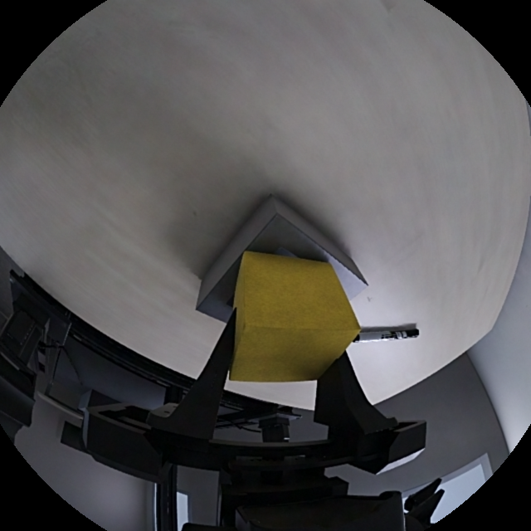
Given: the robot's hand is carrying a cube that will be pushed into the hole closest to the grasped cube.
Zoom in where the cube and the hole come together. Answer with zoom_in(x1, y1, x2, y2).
zoom_in(120, 150, 390, 420)
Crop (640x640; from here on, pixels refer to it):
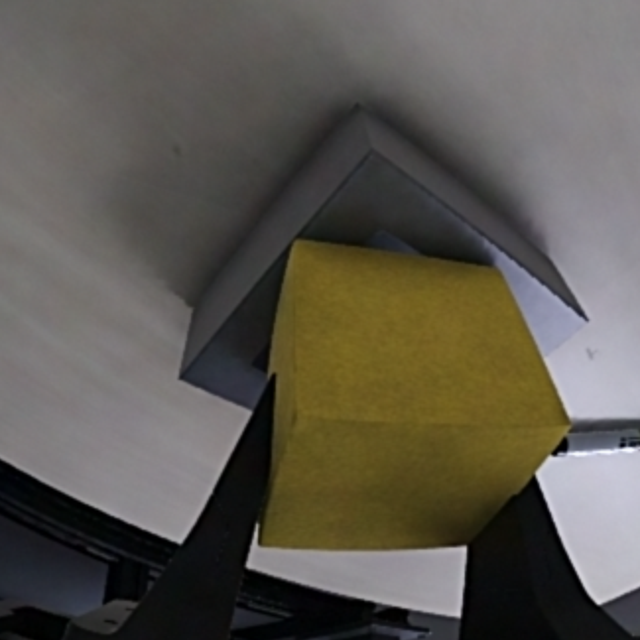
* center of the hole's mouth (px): (390, 347)
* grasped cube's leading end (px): (375, 331)
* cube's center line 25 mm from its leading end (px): (385, 394)
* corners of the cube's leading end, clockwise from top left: (289, 235), (503, 266), (436, 400), (264, 385)
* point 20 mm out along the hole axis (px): (399, 395)
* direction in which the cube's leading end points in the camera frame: [-0.06, -0.60, 0.80]
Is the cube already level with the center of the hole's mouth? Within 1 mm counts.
yes
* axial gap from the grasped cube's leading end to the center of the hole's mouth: 0.7 mm
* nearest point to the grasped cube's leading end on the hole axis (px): (390, 349)
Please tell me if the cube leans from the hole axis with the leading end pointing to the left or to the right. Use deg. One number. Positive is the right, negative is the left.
1
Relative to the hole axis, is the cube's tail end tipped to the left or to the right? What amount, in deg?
1 deg left
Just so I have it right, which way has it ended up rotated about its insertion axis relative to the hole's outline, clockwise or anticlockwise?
Anticlockwise
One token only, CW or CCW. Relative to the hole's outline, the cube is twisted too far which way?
CCW
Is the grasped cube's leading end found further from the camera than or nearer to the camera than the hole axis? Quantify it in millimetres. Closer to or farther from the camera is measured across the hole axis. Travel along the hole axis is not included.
8.9 mm nearer
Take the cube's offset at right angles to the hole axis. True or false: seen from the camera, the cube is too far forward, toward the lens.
True
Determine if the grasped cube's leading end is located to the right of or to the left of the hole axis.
left
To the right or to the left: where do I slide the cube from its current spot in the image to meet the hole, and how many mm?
To the right, 3.6 mm
